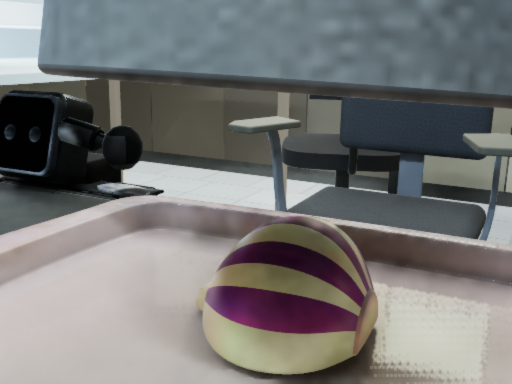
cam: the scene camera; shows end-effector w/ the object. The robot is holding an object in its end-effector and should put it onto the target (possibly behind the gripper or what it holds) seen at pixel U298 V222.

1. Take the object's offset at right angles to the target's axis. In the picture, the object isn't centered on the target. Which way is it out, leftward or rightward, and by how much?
Rightward, 1 mm

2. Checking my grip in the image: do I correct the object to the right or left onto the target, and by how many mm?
Left, 1 mm

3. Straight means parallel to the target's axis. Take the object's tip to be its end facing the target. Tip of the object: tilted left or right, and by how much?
Left by 2°

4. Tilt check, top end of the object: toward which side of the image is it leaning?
Right

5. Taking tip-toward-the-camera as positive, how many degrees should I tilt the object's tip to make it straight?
-5 degrees

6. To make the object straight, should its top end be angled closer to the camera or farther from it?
It should be angled closer to the camera.

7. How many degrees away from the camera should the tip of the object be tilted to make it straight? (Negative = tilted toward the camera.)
5°
